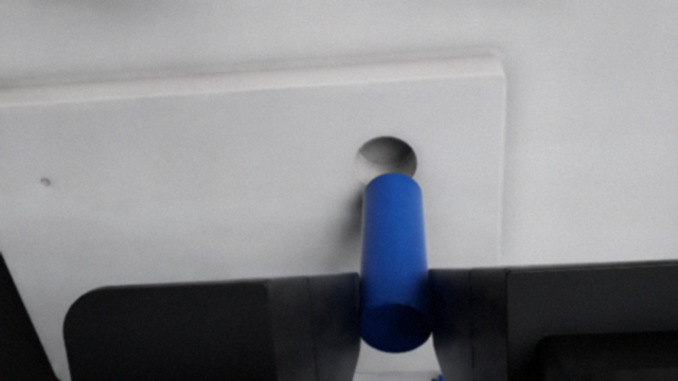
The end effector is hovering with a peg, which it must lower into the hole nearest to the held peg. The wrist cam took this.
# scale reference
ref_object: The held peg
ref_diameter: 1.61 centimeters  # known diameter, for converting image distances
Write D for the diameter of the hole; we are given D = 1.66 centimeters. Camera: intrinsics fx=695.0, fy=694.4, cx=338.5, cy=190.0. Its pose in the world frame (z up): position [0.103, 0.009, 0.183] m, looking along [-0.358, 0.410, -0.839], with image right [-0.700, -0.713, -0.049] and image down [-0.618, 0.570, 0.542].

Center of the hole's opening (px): x=385, y=164
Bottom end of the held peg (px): x=392, y=196
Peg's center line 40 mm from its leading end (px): x=394, y=298
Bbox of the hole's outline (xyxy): [354, 136, 416, 190]
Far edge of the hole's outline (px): x=385, y=190
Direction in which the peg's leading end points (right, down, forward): [0.05, -0.57, 0.82]
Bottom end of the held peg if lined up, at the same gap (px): x=385, y=169
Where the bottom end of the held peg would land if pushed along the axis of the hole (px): x=392, y=191
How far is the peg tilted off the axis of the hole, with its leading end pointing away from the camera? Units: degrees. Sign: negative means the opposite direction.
-2
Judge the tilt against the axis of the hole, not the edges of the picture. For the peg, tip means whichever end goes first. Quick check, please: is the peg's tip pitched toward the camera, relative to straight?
Yes
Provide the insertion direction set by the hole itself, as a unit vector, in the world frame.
[0.00, 0.00, -1.00]
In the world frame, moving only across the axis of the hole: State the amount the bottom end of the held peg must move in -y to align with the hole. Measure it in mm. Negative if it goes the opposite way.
4.3
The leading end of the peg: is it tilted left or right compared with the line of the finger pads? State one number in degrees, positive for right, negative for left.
1
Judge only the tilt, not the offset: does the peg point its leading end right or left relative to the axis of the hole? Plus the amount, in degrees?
0°
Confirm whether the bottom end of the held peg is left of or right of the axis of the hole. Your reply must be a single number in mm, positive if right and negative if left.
1.8
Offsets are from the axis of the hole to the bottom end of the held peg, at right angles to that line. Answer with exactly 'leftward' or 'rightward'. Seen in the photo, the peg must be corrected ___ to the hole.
leftward
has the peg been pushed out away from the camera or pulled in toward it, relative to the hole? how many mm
pushed out away from the camera, 8.7 mm
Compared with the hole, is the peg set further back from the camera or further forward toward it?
Further back
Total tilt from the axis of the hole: 2°
